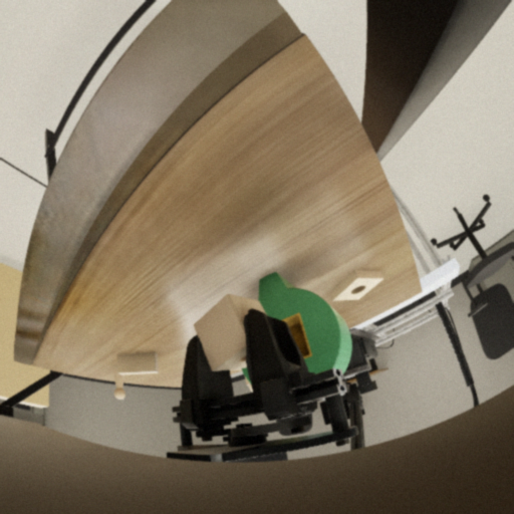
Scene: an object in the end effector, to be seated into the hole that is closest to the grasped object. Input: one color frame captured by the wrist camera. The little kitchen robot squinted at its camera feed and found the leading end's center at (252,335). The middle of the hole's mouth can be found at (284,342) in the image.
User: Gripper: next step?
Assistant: Tilt the object's rear end 9° toward the top of the picture, pivoting on its leading end. Twist it 13° clockwise, as seen from its rear end. Shift the object 1.8 mm toward the top of the picture and 1.4 mm nearer to the camera. Then push it straight in.
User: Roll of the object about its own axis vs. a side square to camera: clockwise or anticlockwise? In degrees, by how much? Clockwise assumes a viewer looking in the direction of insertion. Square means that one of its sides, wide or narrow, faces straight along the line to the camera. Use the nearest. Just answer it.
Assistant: anticlockwise, 34°
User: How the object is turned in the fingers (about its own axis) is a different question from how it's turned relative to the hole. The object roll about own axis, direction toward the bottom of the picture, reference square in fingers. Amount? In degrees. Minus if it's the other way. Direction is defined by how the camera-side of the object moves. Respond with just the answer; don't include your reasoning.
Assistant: -14
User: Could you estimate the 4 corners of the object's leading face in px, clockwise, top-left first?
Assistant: (226,328), (259,300), (283,342), (245,368)
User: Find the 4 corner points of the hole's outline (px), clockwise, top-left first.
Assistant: (261,330), (298,315), (309,354), (269,368)
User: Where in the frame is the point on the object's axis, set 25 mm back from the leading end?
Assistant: (224,333)
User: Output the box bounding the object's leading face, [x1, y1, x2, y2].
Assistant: [226, 300, 283, 368]
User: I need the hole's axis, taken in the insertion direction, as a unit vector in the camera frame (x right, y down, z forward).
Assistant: [0.51, 0.41, 0.75]
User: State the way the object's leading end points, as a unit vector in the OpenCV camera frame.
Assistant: [0.57, 0.26, 0.78]
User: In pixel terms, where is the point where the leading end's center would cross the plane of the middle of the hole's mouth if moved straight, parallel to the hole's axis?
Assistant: (281,343)
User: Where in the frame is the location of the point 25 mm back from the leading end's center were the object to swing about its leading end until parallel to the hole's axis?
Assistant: (227,326)
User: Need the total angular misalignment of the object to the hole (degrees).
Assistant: 9°
